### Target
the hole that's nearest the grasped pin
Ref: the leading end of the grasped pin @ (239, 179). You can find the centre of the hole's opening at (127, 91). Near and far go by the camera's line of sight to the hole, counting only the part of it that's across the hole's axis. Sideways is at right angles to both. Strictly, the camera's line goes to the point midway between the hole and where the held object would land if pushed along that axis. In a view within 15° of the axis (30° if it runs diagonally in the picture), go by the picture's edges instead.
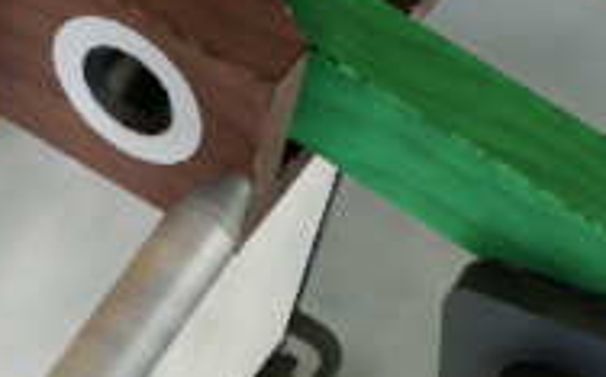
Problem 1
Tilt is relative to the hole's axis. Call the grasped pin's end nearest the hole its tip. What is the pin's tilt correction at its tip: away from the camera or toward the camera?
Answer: The tip needs 9.0° away from the camera.
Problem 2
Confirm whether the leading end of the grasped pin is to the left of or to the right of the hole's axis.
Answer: Right
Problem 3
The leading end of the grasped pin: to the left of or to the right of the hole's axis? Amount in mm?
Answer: Right, 16 mm
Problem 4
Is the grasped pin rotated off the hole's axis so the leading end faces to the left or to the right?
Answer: Left
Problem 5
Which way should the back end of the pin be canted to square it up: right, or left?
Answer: It should be canted left.
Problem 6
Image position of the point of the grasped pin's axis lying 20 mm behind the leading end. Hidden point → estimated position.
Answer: (139, 318)
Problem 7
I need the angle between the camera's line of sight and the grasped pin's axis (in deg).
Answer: 65.6°
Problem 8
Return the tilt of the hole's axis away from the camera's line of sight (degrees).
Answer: 56.8°
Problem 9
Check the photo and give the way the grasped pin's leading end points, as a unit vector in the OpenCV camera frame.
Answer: [0.56, -0.79, 0.24]
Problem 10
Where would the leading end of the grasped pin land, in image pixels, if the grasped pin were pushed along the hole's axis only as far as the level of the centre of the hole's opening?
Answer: (253, 163)
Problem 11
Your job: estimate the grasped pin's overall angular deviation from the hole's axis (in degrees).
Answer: 10.0°
